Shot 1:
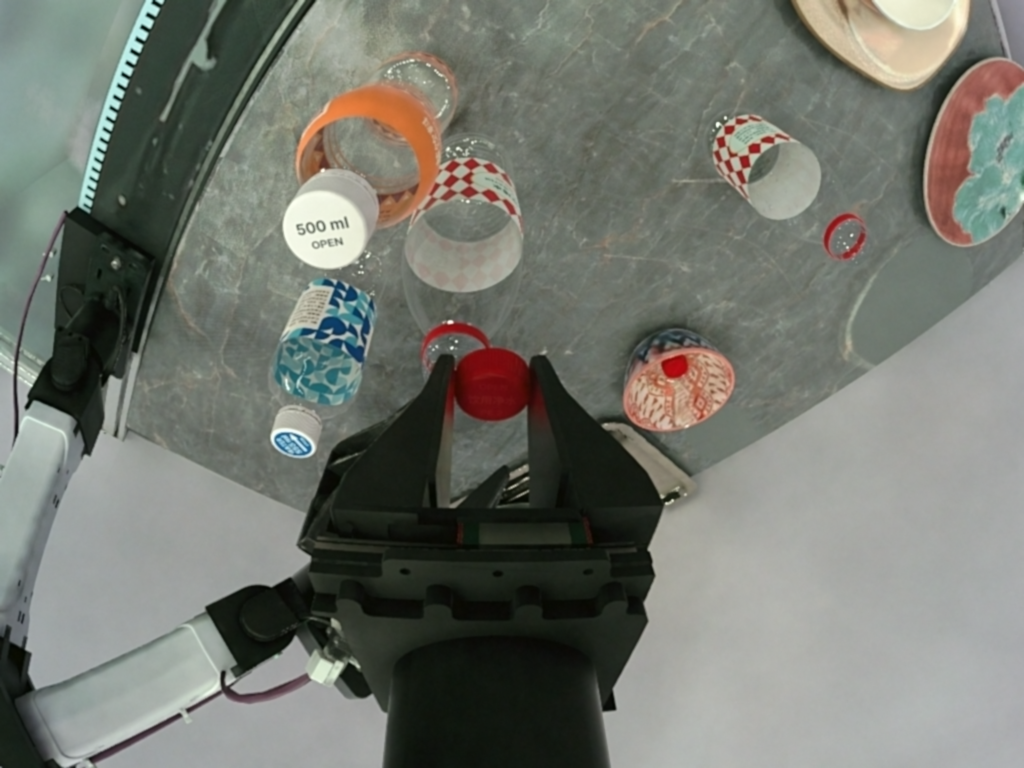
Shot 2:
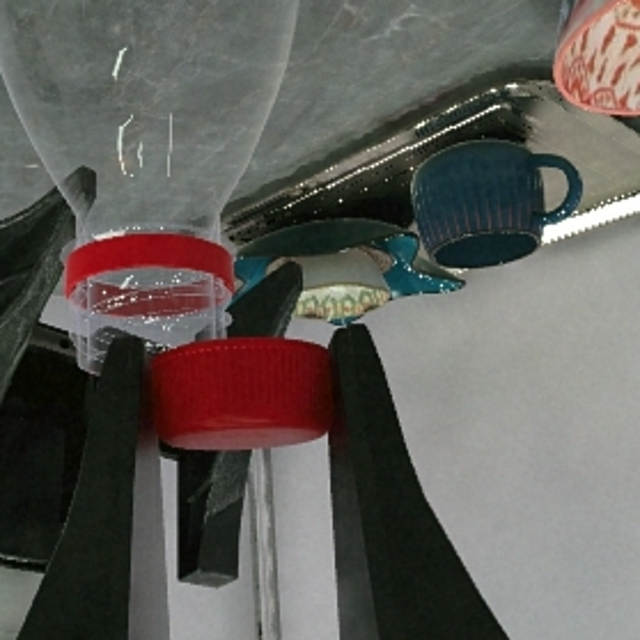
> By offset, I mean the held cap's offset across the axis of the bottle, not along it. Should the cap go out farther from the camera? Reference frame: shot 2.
Yes
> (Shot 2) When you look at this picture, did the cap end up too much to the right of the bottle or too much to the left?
right
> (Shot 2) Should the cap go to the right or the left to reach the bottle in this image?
The left
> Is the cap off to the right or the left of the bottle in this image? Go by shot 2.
The right
